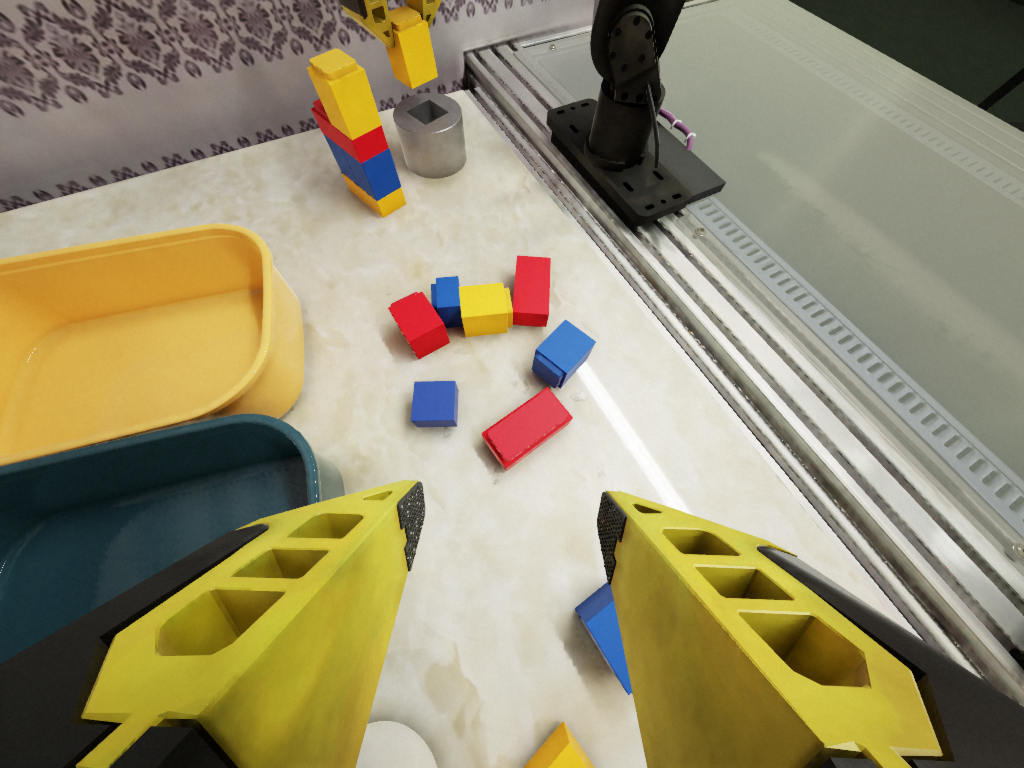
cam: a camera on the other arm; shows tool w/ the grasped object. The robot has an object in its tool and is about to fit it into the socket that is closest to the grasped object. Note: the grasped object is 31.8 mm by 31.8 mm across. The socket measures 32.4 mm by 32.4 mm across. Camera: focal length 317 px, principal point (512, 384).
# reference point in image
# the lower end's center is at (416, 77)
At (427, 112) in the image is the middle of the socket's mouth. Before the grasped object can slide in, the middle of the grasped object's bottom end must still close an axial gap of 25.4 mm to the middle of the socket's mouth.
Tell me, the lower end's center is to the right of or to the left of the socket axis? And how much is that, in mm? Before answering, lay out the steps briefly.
Lower end at (416, 77), socket at (427, 112)
Gap along the axis ≈ 25.4 mm
Pushed straight in, it lands at (422, 106)
Its miss has a component of 4.1 px left
Scale that way ≈ 0.94 px/mm
Offset = 4.1 / 0.94 = 4.4 mm
So: left, 4.4 mm

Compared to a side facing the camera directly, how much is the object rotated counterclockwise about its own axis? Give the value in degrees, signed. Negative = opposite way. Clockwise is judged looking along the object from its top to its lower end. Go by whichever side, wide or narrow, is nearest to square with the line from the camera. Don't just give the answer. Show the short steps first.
Across its lower end, its midline runs from (403, 83) to (429, 70)
Square to the camera, that would run from (400, 79) to (431, 74)
So it's rolled about 27° counterclockwise
So: +27

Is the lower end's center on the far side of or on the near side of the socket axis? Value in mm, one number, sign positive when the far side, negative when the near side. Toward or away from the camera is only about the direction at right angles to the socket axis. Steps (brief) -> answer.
Lower end at (416, 77), socket at (427, 112)
Gap along the axis ≈ 25.4 mm
Pushed straight in, it lands at (422, 106)
Its miss has a component of 5.6 px to the far side
Scale that way ≈ 0.55 px/mm
Offset = 5.6 / 0.55 = 10.2 mm
So: +10.2

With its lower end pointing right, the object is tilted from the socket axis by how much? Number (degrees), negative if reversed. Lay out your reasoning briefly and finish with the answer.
Lower end at (416, 77)
30 mm back along its center line: (406, 35)
If it were straight, that would be at (407, 35)
The difference has a component of 1.8 px left
At about 1.1 px/mm, that's 1.8 / 1.1 = 1.6 mm
Its top leans asin(1.6 / 30) = 3° that way, so its lower end points right
So: +3
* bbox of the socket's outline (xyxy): [405, 99, 448, 125]
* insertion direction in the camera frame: [-0.02, 0.38, 0.92]
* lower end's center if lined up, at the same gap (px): (421, 82)
